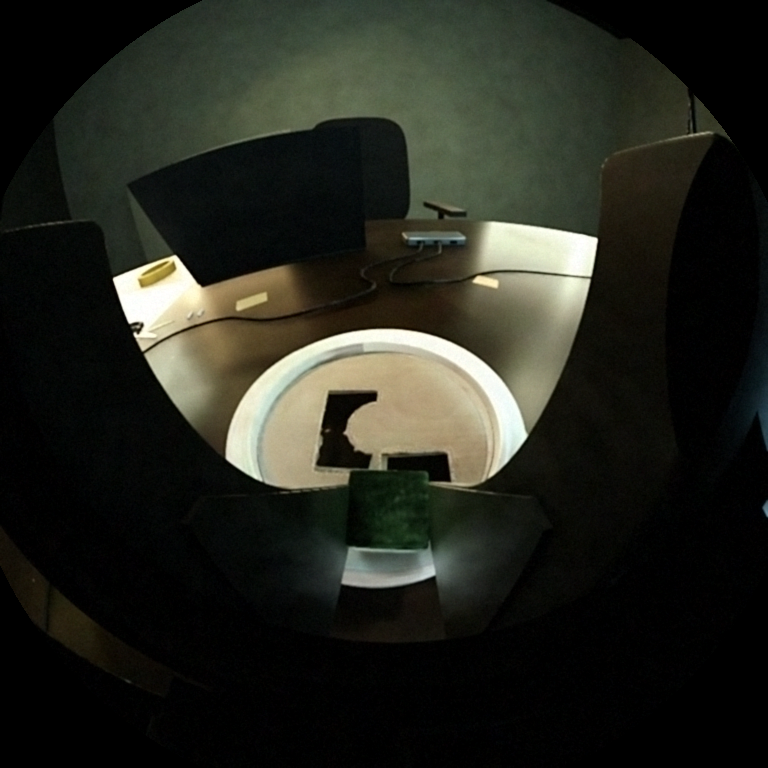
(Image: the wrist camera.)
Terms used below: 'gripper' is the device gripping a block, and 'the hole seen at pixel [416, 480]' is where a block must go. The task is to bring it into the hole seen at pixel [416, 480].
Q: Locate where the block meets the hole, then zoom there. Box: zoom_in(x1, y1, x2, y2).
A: zoom_in(210, 360, 520, 670)
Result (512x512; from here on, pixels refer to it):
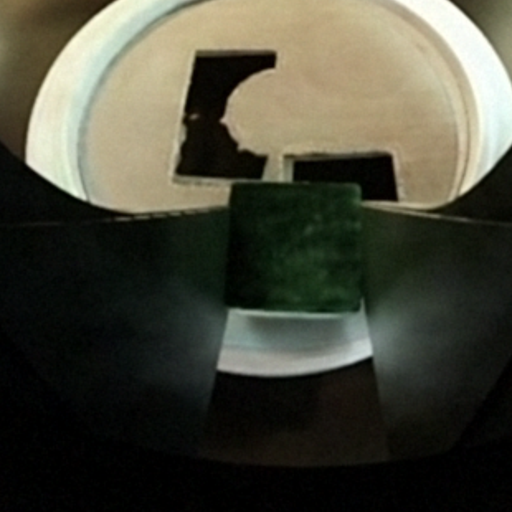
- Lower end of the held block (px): [297, 264]
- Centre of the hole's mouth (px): [341, 198]
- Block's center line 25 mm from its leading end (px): [293, 248]
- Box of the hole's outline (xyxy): [282, 150, 406, 251]
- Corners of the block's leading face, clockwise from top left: [246, 211], [353, 213], [352, 318], [238, 314]
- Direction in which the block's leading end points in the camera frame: [0.06, 0.57, 0.82]
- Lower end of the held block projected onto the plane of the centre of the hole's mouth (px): [298, 275]

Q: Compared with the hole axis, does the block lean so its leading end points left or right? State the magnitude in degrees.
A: Right, 1°

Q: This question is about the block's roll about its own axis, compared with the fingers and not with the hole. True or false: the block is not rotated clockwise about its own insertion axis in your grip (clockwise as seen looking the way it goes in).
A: False

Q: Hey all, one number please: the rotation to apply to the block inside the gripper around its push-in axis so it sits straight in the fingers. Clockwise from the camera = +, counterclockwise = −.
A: -2°

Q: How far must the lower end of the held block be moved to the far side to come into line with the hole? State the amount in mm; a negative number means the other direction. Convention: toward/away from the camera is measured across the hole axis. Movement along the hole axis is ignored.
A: 26

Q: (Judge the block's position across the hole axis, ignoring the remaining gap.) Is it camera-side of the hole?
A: Yes.

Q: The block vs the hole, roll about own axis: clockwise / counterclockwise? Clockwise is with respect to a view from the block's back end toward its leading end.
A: Clockwise

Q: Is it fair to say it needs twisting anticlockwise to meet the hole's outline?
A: Yes

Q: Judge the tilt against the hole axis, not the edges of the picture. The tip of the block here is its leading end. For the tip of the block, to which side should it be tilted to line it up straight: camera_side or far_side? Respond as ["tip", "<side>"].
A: ["tip", "camera_side"]

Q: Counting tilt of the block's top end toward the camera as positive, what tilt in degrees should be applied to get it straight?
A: -11°
